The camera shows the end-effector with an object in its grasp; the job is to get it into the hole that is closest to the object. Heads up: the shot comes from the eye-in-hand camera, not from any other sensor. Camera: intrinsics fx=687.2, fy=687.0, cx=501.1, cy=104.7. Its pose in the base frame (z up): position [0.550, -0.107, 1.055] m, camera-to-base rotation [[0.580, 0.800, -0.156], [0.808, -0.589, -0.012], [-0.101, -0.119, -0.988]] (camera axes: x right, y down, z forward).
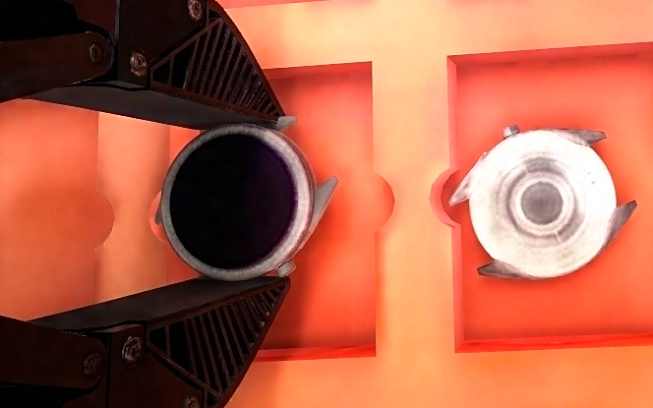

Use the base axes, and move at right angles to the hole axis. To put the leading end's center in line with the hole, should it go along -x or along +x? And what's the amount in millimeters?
+x, 5.6 mm

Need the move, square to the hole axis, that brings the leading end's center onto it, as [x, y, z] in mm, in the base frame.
[5.6, 2.5, 0.0]

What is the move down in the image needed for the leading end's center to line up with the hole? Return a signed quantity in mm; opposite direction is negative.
3.4

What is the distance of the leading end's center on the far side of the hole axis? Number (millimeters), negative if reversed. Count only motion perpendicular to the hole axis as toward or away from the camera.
5.1

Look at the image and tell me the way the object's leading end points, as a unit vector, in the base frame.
[0.01, -0.01, -1.00]
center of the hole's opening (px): [270, 211]
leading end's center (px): [250, 200]
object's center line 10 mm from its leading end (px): [232, 200]
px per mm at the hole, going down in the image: 3.6
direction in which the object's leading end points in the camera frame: [0.09, 0.13, 0.99]
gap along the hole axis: 1.6 mm
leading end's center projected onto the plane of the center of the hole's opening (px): [252, 200]
